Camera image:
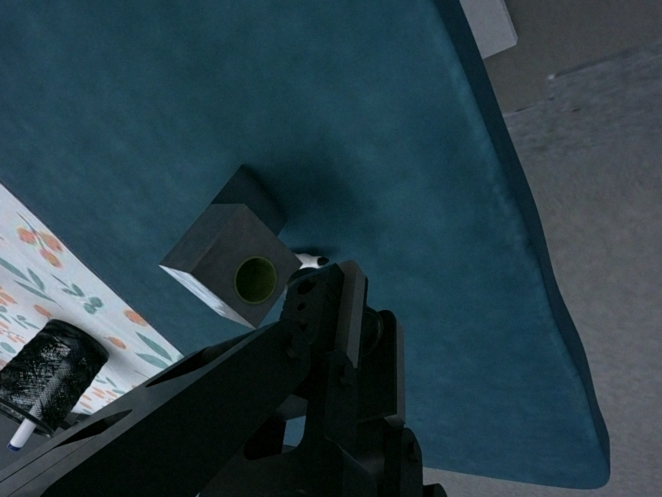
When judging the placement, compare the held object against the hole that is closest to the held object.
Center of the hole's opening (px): (256, 280)
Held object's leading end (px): (306, 289)
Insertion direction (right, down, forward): [-0.62, -0.07, 0.78]
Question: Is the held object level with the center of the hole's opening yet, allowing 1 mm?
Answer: No
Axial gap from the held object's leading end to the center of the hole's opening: 39.4 mm
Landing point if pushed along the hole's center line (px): (253, 277)
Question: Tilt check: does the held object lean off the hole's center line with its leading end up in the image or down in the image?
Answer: Up
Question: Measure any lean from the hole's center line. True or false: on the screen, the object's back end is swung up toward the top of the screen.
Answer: False
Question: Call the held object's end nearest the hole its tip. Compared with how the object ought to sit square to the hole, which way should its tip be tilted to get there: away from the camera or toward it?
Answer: Toward it
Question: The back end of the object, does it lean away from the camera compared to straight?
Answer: No
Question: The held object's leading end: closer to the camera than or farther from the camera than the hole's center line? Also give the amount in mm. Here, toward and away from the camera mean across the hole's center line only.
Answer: Closer, 1.8 mm
